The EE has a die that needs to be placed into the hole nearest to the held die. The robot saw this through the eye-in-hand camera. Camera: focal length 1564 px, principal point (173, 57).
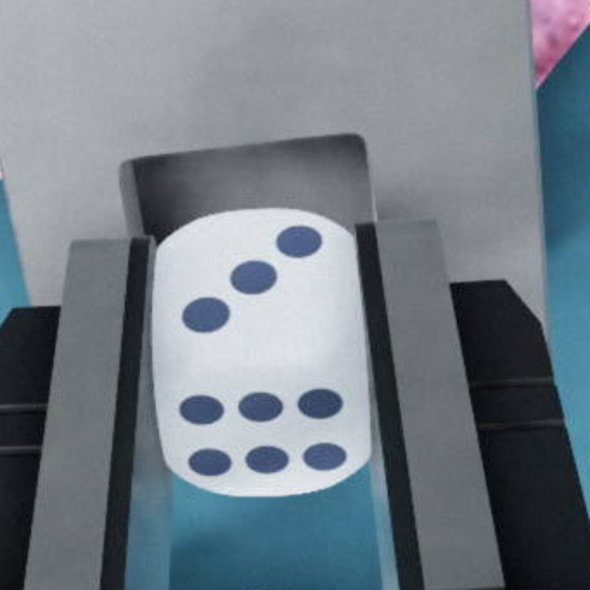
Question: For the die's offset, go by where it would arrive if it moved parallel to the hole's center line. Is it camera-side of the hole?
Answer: Yes.
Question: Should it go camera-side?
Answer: No.
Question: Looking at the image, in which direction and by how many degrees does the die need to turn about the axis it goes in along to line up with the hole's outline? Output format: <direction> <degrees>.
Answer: counterclockwise 2
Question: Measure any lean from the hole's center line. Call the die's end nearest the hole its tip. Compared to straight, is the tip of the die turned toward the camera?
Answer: Yes
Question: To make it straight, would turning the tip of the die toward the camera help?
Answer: No
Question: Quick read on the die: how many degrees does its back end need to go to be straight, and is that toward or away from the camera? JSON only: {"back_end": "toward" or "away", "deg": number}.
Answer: {"back_end": "toward", "deg": 12}
